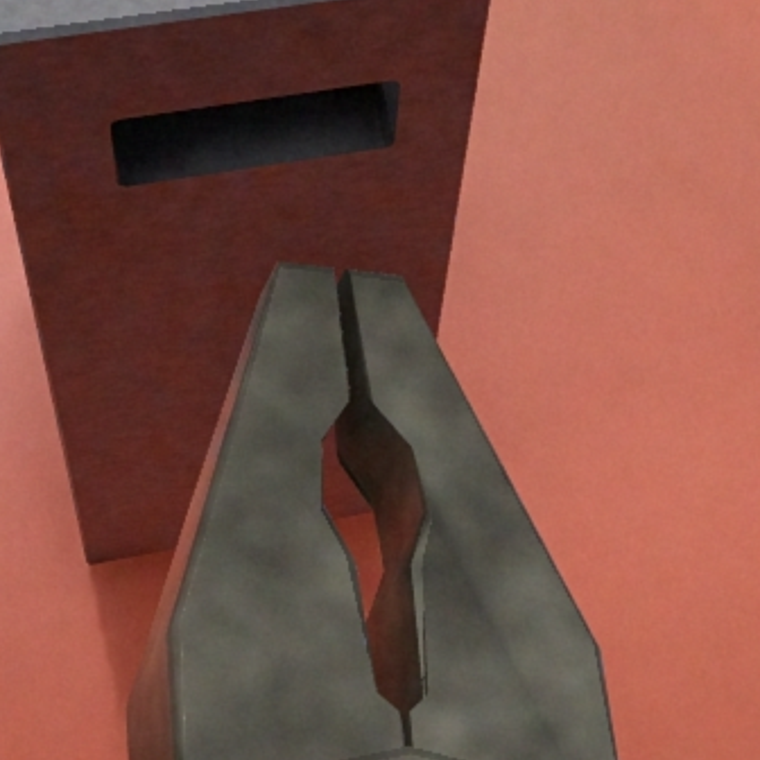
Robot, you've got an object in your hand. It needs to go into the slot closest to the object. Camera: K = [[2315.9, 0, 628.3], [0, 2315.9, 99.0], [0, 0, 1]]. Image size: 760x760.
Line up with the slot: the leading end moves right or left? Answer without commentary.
Left
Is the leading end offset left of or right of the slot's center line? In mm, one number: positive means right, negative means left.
+3
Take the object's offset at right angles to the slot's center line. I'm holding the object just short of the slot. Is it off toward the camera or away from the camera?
It's off toward the camera.
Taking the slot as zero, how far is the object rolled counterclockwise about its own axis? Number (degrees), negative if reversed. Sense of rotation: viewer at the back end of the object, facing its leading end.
-18
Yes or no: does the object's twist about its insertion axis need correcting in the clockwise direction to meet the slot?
No
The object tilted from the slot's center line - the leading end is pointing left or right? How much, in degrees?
5° right
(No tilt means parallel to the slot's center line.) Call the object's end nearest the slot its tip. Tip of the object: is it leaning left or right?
Right.
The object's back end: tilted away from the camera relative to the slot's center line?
No
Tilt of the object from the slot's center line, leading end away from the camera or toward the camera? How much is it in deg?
11° away
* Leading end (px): [329, 285]
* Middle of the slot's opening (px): [257, 134]
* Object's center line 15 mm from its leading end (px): [349, 493]
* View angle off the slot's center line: 62°
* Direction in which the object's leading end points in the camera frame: [-0.16, -0.76, 0.63]
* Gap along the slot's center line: 12 mm
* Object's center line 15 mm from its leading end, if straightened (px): [374, 510]
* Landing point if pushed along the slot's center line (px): [295, 114]
